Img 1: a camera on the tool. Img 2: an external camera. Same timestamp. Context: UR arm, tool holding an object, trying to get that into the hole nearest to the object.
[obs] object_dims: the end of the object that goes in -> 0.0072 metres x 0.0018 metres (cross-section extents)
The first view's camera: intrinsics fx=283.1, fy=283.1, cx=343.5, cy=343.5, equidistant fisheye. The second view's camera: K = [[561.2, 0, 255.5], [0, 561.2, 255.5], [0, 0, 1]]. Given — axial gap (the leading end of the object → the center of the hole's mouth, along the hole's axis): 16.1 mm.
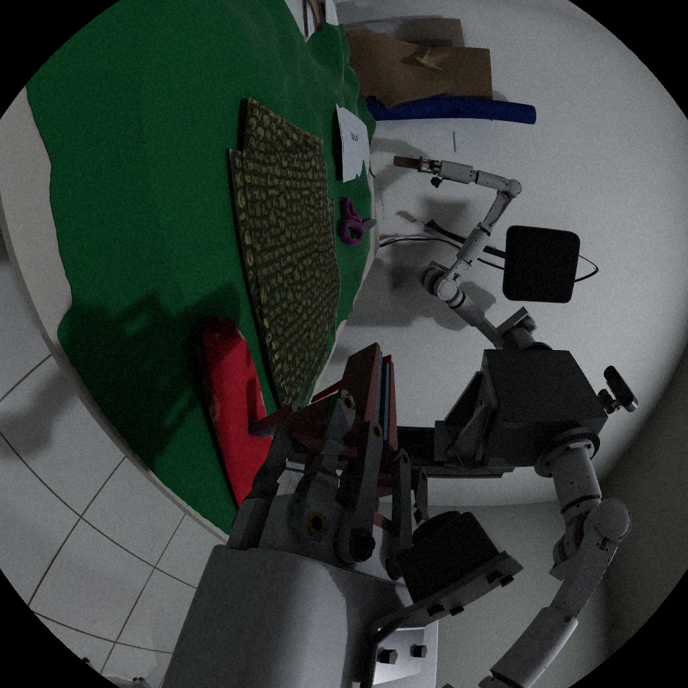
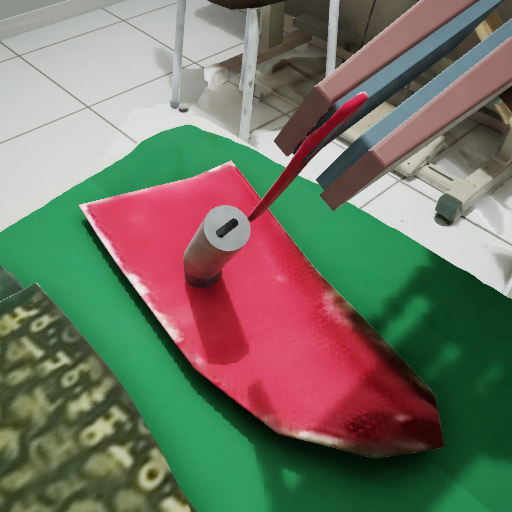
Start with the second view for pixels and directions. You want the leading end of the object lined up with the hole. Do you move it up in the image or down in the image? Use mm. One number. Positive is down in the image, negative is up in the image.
-1.0
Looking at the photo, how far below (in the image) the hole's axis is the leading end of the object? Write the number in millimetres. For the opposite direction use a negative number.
1.0
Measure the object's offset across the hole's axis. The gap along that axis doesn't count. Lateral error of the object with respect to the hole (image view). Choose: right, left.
Right
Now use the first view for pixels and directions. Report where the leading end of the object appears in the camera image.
(311, 400)
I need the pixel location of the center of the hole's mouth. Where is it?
(298, 409)
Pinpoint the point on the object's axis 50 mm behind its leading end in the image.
(373, 365)
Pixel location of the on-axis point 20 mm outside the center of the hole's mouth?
(320, 398)
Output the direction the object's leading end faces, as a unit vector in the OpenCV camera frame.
[-0.79, 0.50, 0.34]
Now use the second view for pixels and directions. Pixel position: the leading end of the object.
(254, 216)
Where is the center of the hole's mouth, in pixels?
(227, 228)
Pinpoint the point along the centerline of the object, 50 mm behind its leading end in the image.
(321, 138)
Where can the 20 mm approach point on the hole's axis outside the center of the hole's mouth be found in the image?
(243, 206)
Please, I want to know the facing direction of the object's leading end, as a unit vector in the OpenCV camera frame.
[-0.26, 0.23, 0.94]
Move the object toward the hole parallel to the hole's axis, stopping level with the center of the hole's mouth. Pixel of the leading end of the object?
(240, 232)
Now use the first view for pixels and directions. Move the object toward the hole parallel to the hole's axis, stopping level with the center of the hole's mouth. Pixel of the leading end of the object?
(294, 409)
